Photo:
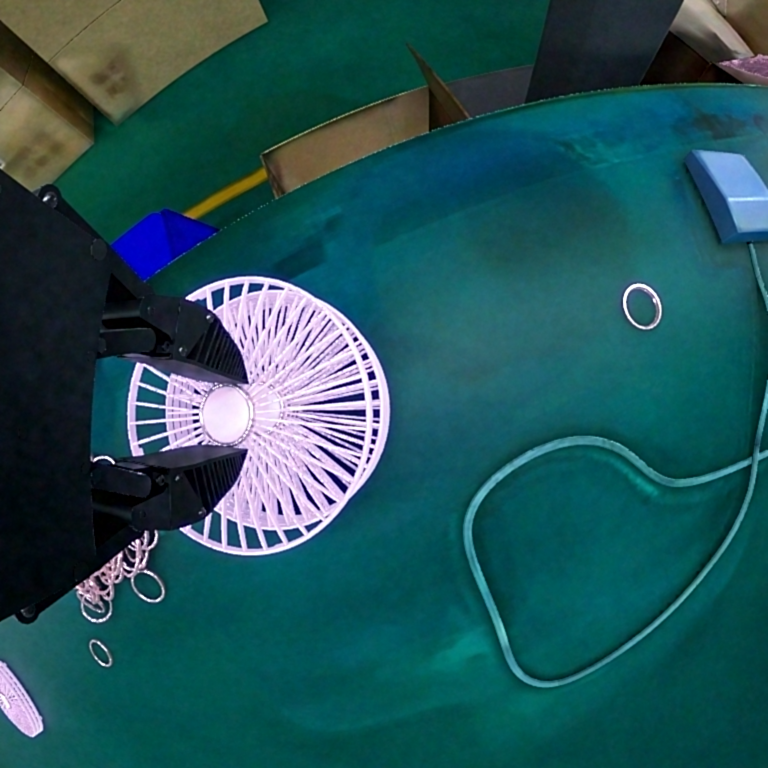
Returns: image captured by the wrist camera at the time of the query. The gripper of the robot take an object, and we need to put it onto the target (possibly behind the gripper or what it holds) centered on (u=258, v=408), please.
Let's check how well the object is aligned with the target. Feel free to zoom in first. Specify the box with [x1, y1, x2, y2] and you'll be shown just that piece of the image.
[50, 240, 410, 600]
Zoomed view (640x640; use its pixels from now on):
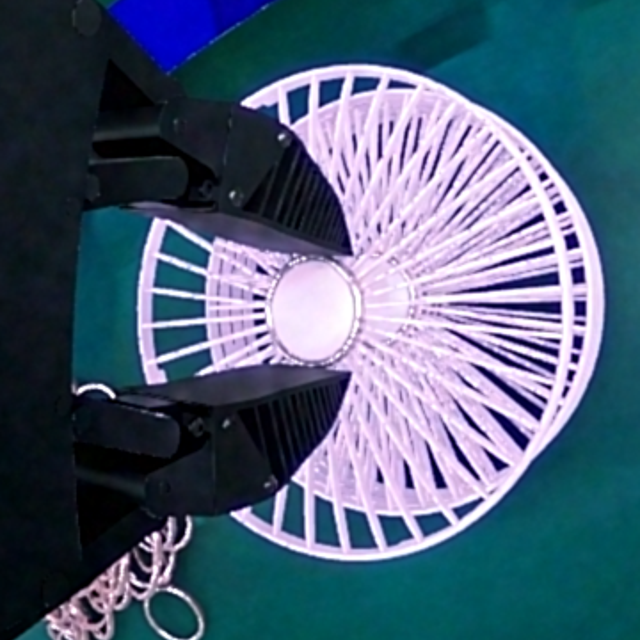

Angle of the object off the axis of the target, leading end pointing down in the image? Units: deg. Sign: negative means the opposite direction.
1

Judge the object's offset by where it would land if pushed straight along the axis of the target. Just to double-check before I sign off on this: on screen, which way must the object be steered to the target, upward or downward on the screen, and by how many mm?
Upward, 3.8 mm

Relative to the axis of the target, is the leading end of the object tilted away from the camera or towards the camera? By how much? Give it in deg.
0 degrees

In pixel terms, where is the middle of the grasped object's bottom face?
(331, 311)

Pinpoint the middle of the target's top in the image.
(370, 300)

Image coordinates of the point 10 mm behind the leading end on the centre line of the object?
(314, 310)

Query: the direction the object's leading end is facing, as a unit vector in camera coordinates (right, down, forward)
[0.12, 0.09, 0.99]

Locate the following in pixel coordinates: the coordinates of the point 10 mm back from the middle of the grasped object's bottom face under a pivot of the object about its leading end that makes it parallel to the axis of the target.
(314, 311)

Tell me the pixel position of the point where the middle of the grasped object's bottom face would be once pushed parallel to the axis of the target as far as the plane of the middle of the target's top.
(365, 312)
